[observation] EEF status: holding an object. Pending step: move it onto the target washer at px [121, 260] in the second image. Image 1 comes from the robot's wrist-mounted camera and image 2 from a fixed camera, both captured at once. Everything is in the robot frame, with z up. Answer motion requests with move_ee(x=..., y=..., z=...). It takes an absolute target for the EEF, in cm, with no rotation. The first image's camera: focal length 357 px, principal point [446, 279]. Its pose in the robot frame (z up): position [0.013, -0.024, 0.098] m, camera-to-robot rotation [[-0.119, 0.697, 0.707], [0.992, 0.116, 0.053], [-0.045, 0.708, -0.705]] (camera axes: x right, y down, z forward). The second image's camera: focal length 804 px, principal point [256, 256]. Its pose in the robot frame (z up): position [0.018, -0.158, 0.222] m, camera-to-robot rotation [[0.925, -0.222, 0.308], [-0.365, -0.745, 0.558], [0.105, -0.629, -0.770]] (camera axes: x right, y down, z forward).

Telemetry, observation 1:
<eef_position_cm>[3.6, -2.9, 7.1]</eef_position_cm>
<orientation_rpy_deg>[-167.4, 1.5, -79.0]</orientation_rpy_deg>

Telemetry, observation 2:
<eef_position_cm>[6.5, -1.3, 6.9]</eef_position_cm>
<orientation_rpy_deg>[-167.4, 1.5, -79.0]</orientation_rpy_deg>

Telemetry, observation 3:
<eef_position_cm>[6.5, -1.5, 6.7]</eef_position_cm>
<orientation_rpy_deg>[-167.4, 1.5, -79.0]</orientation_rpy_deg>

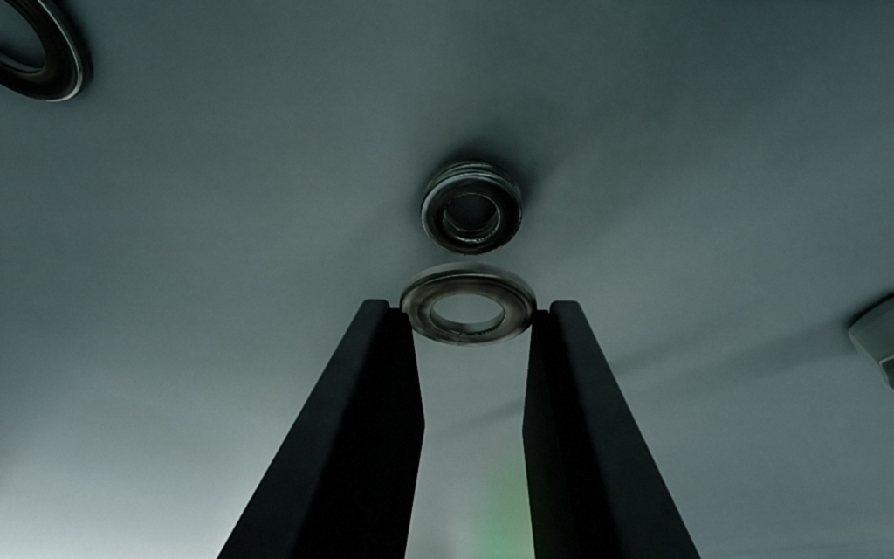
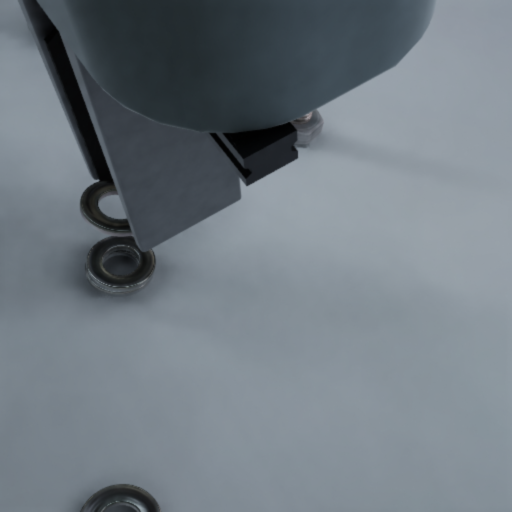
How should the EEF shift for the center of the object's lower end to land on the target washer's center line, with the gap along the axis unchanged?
move_ee(x=6.6, y=-1.4, z=6.7)

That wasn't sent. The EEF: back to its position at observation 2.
move_ee(x=6.5, y=-1.3, z=6.9)

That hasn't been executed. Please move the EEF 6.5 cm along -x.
move_ee(x=0.0, y=-1.5, z=6.7)
